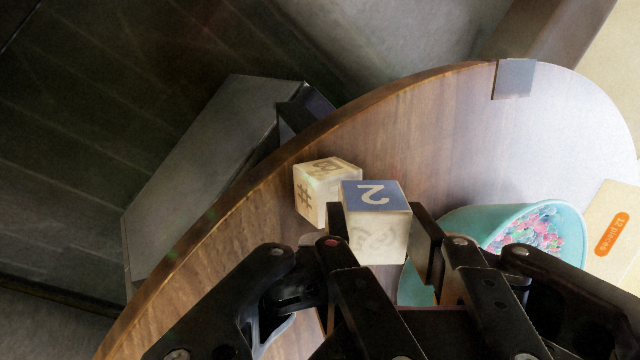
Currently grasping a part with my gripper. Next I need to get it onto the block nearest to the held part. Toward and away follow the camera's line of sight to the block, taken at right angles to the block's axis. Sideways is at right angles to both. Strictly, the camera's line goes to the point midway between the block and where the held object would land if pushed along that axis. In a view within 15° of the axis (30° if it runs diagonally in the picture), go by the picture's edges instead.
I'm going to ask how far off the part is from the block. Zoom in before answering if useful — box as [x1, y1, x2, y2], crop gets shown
[250, 100, 420, 270]
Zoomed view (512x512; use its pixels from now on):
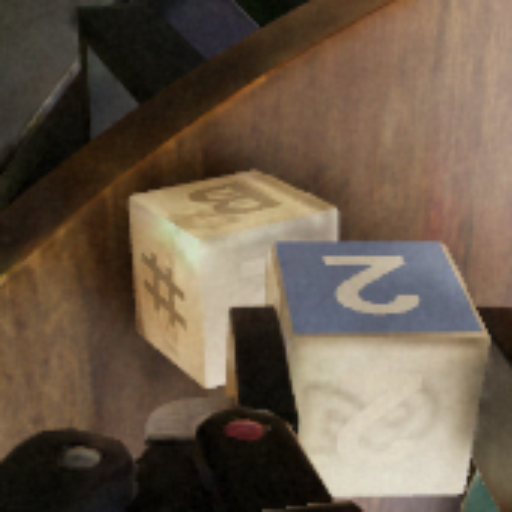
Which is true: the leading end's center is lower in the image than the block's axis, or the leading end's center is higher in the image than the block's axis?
Higher
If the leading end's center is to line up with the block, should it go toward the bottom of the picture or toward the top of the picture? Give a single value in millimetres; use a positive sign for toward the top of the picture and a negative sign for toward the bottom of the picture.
-4
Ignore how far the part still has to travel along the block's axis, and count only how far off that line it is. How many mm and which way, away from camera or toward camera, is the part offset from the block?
3 mm away from the camera.
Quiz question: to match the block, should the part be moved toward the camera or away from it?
Toward it
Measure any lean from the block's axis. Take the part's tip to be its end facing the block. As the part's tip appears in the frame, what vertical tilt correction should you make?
Tip tilted down
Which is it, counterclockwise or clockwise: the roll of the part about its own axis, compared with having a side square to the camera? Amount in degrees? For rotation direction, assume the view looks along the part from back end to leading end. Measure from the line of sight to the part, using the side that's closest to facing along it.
19° clockwise
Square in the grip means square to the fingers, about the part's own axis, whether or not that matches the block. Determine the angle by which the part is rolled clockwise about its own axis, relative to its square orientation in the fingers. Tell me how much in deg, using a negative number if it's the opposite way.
0
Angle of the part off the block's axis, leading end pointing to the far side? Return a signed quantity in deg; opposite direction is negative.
17
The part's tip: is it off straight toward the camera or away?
Away, by 17°.
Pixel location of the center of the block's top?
[273, 298]
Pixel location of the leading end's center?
[348, 315]
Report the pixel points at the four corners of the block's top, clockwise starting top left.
[198, 239], [340, 205], [340, 351], [205, 392]
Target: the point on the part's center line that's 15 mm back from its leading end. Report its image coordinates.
[363, 365]
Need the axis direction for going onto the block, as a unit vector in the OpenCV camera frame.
[-0.49, -0.29, 0.82]
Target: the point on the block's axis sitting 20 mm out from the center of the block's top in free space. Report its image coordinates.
[337, 339]
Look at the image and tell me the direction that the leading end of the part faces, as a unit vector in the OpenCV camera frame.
[-0.05, -0.47, 0.88]
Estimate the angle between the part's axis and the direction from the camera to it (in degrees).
33
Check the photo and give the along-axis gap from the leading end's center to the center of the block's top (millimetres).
16
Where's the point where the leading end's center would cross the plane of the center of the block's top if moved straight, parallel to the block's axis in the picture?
[298, 285]
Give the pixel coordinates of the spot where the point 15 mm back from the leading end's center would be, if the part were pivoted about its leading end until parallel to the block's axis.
[404, 348]
